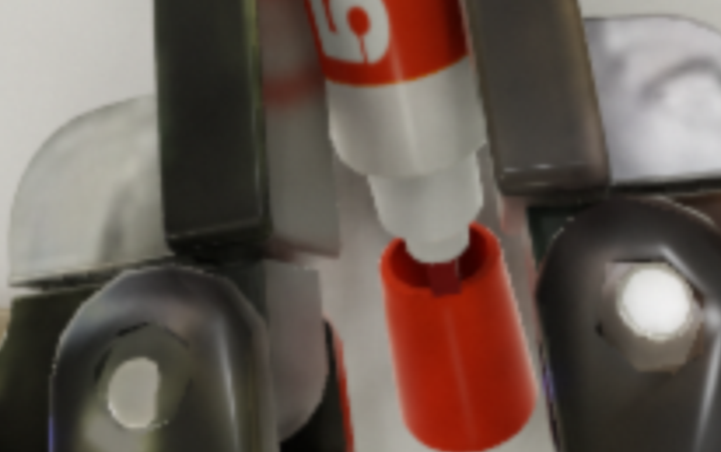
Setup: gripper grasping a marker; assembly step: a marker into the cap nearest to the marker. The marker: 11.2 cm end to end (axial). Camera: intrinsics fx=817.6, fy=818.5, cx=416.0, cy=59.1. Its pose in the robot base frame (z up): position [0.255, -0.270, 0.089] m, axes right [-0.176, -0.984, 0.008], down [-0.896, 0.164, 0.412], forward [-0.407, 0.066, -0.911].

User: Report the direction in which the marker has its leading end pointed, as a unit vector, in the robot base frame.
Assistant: [-1.00, 0.00, -0.06]
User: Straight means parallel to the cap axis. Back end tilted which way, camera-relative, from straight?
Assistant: Toward the camera.
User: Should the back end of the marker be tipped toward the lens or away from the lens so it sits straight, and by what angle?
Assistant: Away from the lens, 3°
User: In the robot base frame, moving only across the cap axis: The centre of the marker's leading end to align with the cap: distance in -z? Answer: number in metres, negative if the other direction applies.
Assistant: 0.0063
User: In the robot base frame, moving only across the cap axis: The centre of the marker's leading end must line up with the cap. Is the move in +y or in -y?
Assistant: +y
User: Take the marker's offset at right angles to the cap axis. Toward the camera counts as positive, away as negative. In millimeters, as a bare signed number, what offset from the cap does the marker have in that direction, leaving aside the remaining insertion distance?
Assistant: 6.4
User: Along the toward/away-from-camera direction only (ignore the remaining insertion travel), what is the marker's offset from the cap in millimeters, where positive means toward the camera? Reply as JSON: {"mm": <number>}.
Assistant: {"mm": 6.4}
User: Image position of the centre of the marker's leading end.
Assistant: [446, 286]
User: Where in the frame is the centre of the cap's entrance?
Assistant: [438, 254]
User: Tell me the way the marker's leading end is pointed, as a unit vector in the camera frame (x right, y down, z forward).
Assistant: [0.17, 0.87, 0.46]
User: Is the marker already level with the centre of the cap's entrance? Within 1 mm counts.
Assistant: yes
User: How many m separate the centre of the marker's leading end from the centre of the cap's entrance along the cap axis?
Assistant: 0.0004 m
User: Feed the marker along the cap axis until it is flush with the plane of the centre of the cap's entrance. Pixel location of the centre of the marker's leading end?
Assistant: [447, 288]
